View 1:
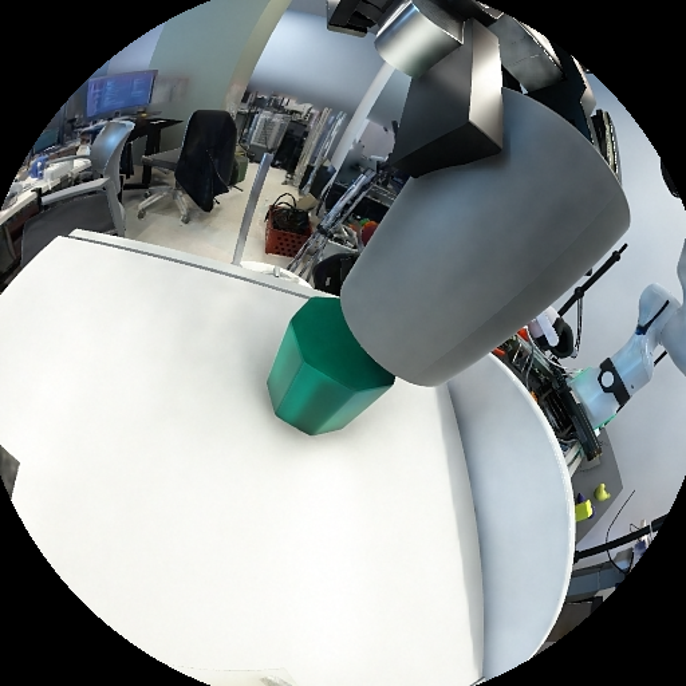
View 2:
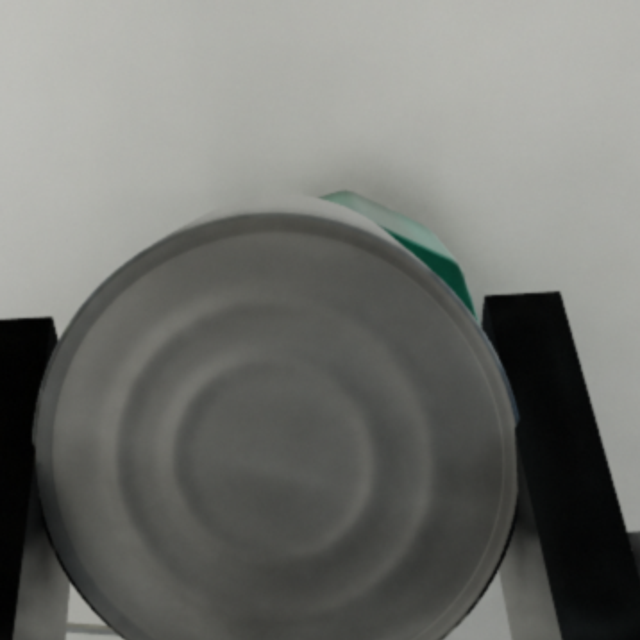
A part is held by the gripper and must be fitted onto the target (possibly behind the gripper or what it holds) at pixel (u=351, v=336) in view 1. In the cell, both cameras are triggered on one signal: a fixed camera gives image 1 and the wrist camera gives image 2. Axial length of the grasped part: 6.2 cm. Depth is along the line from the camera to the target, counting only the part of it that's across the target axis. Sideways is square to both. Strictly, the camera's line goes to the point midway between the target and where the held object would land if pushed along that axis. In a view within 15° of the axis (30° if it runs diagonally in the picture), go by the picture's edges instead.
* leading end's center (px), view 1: (404, 322)
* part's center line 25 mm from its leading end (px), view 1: (460, 262)
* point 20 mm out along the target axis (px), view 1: (382, 292)
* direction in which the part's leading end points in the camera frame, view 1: [-0.43, 0.54, 0.72]
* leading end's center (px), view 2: (282, 353)
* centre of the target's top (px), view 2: (349, 357)
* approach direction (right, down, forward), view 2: [0.06, -0.14, 0.99]
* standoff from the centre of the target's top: 15.2 mm
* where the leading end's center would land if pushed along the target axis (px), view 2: (282, 330)
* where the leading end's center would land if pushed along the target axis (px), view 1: (378, 352)

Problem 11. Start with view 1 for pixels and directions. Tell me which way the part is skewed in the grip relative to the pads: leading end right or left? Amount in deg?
1° left

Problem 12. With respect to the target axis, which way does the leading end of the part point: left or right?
left

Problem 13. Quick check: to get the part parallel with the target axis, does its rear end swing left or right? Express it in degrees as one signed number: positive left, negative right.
3

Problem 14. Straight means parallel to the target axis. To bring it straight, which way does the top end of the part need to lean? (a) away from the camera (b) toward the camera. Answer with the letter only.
a

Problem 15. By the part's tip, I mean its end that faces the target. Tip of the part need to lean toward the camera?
Yes
